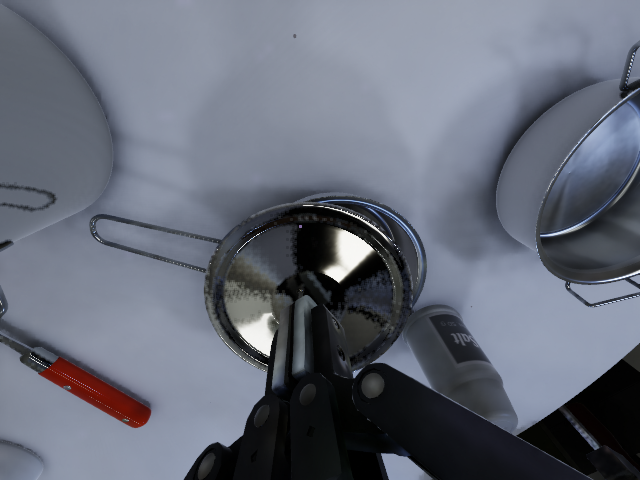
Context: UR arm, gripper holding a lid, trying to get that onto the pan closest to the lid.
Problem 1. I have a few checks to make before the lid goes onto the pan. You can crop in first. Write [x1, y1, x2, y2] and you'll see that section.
[130, 60, 510, 440]
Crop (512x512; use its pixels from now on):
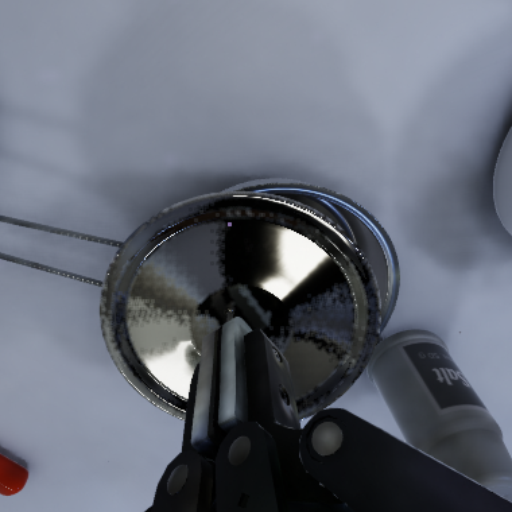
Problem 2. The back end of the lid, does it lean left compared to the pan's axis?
Yes
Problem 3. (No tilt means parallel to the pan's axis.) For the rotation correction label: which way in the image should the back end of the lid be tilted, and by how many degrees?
Right, 2.9°
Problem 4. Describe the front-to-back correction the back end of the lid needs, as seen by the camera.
Leaning away from the camera
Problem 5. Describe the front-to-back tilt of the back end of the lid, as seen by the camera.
Leaning toward the camera
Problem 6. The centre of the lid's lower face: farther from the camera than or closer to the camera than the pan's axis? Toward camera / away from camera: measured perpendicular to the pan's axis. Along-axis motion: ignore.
Closer
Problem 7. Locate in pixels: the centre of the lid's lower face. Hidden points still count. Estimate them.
(250, 322)
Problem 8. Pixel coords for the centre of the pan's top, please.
(276, 303)
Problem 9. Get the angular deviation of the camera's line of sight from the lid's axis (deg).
34.4
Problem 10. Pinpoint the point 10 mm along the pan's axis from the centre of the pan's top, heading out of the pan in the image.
(280, 320)
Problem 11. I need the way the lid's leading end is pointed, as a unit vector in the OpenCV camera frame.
[-0.01, -0.36, 0.93]
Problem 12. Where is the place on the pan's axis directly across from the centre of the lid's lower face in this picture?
(281, 326)
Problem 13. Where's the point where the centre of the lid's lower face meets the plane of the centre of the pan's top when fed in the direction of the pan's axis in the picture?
(248, 300)
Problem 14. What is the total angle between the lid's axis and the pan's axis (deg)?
7.4
